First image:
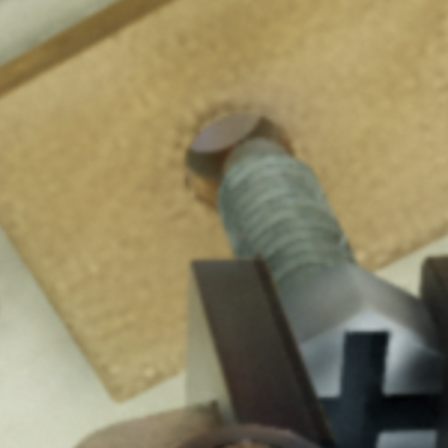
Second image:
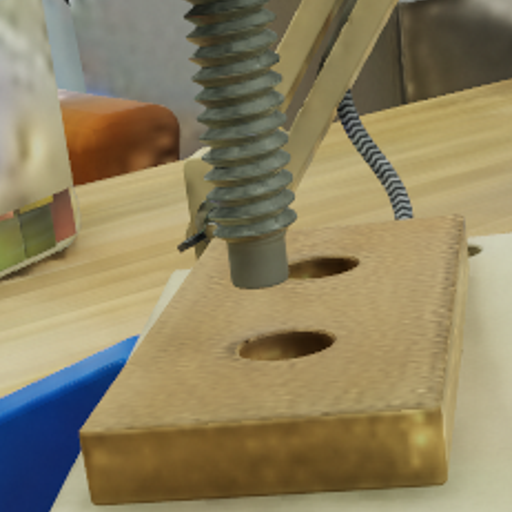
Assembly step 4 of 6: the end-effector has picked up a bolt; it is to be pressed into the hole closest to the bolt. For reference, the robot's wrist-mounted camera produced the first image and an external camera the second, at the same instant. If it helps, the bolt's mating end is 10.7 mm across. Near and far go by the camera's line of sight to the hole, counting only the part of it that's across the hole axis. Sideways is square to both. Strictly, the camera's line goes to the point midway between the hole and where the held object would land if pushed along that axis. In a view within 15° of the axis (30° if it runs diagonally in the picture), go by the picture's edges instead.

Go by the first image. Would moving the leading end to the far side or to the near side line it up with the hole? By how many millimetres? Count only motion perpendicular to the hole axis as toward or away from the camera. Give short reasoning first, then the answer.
The first image: leading end at (255,167), hole at (239,164)
The second image: leading end at (260,282), hole at (285,344)
Let g be the gap along the axis, d the offset away from the first image's camera, and s the offset to the right in the first image
s ≈ 1.5 mm
In the first image it looks 0.9 mm out along the axis: 0.43 g + 0.9 d - 0.01 s = 0.9
In the second image it looks 8.1 mm out along the axis: 0.96 g - 0.08 d + 0.28 s = 8.1
Solving: g = 7.8 mm, d = -2.7 mm
=> 2.7 mm to the far side

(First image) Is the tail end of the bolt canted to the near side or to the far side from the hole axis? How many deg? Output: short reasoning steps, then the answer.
Leading end at (255,167)
50 mm back along its center line: (355,407)
If it were straight, that would be at (355,399)
The difference has a component of 7.5 px to the far side
At about 9.76 px/mm, that's 7.5 / 9.76 = 0.8 mm
Its tail end leans asin(0.8 / 50) = 1° that way, so its leading end points to the near side
=> 1 degree to the far side

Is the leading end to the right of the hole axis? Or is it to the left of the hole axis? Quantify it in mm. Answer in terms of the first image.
1.5 mm right
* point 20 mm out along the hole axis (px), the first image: (271,241)
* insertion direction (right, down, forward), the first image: [-0.11, -0.48, 0.87]
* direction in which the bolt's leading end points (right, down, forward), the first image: [-0.11, -0.50, 0.86]
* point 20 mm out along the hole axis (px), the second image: (265,189)
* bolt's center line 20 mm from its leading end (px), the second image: (242,124)
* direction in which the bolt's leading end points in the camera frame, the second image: [0.13, 0.92, 0.36]
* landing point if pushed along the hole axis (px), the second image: (268,341)
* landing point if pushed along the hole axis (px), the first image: (243,139)

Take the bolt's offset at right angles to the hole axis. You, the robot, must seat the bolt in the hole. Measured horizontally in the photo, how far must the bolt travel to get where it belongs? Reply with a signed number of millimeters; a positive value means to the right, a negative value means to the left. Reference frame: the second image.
+2.1 mm

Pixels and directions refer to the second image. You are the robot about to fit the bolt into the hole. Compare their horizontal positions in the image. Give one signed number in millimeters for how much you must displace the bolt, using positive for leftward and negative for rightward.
-2.1 mm

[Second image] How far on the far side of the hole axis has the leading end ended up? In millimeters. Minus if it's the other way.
2.2
